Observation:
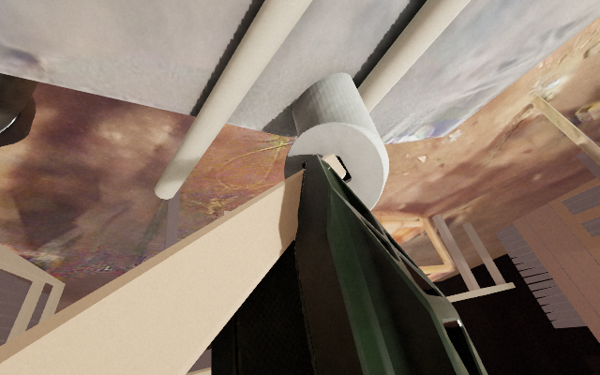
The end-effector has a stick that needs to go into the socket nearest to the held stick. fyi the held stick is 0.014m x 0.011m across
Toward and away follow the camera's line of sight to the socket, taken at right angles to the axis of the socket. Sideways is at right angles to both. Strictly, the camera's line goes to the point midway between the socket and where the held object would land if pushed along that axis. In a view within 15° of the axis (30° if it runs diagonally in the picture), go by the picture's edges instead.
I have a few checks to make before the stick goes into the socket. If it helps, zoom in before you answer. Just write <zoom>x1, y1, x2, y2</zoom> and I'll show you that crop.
<zoom>250, 110, 380, 240</zoom>
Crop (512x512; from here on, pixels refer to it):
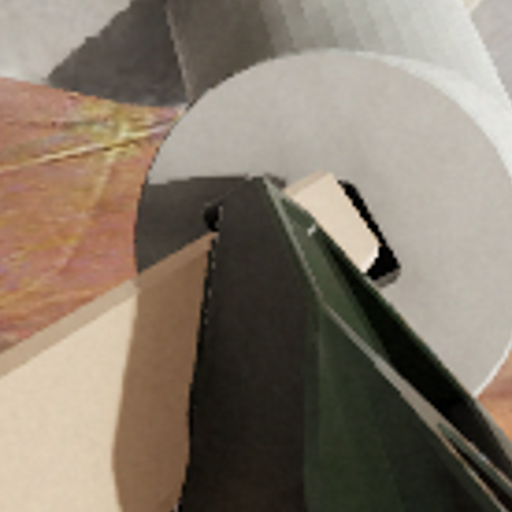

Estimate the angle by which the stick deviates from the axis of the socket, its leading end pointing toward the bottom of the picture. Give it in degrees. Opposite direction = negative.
-4

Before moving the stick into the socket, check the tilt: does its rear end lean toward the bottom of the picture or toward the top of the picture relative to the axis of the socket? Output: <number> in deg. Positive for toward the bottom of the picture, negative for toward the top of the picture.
+4
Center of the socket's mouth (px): [316, 259]
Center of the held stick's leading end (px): [301, 244]
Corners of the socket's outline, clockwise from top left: [232, 243], [348, 174], [406, 276], [286, 338]
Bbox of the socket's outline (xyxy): [232, 174, 406, 338]
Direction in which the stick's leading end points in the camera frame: [0.34, -0.26, 0.90]
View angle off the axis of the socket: 18°
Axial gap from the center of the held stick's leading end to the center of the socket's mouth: 2.5 mm
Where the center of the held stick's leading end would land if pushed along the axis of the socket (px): [307, 240]
